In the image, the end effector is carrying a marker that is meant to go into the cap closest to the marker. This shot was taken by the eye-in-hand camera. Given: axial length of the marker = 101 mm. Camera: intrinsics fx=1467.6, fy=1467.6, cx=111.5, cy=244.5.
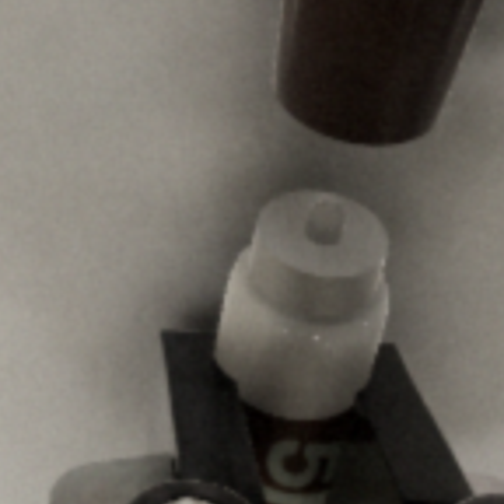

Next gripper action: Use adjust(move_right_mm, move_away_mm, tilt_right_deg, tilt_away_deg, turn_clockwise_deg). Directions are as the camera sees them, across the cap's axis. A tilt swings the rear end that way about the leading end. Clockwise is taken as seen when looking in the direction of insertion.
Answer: adjust(0.0, 0.0, 0, -1, 0)
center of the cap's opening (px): (356, 96)
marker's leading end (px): (330, 202)
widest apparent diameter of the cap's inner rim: 156 px
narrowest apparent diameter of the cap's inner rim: 84 px
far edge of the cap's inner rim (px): (365, 57)
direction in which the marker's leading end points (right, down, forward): [0.09, -0.75, -0.65]
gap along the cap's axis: 12.7 mm
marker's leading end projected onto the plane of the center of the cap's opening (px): (356, 96)
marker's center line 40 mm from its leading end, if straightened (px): (263, 470)
